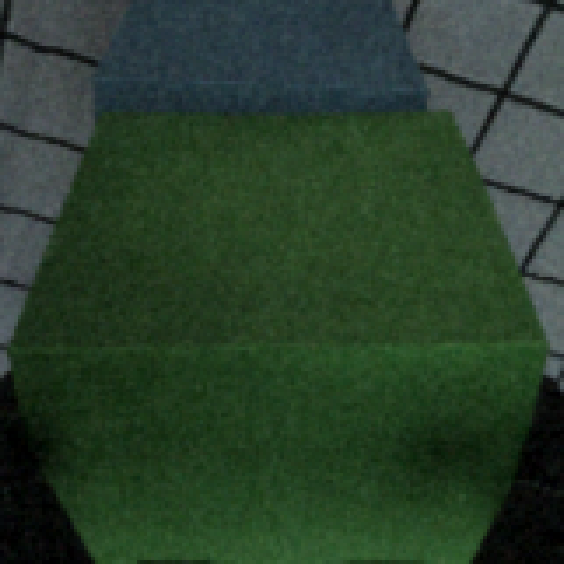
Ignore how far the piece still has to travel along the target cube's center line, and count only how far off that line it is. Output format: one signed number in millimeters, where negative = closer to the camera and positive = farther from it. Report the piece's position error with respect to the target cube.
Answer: 3.2
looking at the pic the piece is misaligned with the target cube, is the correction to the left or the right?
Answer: to the left
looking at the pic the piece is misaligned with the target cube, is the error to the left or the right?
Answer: to the right
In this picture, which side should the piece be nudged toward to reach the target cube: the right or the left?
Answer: It should be nudged toward the left.
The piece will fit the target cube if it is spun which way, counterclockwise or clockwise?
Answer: clockwise
